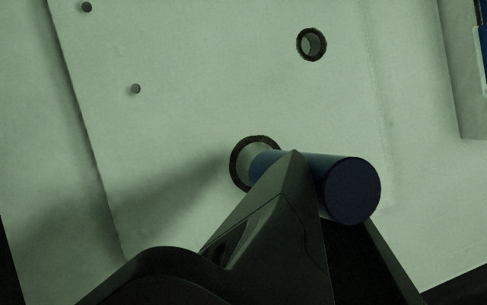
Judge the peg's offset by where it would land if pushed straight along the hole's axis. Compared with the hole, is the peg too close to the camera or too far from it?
Too close
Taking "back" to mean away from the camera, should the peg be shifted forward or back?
back
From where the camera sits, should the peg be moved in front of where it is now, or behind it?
behind
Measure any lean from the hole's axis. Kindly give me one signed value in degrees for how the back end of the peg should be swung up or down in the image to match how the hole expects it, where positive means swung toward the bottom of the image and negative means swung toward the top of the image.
+2.6°
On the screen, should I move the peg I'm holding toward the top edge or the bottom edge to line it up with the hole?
top
